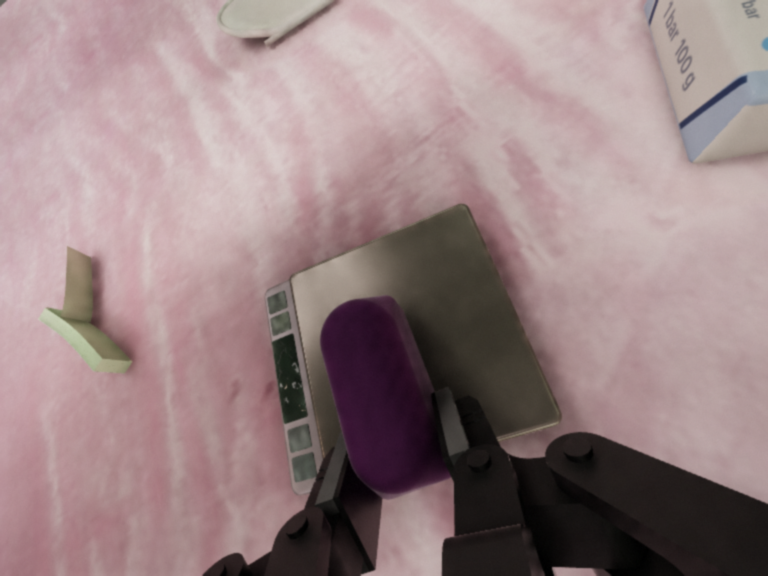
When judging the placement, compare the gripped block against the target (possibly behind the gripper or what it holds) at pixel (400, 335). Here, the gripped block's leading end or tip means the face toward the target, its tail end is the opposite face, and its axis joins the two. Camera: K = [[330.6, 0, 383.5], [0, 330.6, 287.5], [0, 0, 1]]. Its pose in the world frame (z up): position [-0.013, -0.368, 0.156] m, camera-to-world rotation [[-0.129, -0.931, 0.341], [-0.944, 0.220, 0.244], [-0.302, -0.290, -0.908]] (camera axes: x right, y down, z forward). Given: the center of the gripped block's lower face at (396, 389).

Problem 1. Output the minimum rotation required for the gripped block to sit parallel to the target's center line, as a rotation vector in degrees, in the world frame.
[-3, 0, 0]

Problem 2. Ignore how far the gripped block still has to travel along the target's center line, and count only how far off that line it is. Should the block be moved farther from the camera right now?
Yes

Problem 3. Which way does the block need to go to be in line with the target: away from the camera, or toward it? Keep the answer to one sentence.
It needs to go away from the camera.

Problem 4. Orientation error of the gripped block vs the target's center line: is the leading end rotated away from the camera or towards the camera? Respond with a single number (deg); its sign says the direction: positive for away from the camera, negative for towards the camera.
3

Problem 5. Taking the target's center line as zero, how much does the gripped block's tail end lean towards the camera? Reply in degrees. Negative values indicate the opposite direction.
3

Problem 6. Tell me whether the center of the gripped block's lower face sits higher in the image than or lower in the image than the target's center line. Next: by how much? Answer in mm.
20.8 mm lower

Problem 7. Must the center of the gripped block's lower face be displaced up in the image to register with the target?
Yes

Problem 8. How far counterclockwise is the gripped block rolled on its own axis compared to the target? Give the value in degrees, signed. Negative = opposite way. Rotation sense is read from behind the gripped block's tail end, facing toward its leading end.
3

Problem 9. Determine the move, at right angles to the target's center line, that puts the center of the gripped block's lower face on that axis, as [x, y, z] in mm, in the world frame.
[21.7, -3.4, 0.0]

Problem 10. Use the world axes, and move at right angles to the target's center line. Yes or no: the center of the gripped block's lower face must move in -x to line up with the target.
No

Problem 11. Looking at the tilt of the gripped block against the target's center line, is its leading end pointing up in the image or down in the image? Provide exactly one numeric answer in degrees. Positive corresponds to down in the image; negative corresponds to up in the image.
1

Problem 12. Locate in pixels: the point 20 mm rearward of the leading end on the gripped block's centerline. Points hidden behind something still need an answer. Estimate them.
(383, 388)

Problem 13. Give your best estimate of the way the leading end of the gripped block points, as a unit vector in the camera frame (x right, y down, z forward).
[0.25, 0.30, 0.92]

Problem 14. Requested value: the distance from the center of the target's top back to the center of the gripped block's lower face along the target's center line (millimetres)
6.0

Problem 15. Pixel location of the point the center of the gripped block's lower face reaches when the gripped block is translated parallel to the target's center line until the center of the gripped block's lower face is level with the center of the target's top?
(400, 389)

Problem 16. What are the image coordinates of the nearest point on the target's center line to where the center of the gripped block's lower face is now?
(396, 333)

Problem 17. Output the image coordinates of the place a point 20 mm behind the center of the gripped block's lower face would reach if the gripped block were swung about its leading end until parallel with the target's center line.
(380, 388)
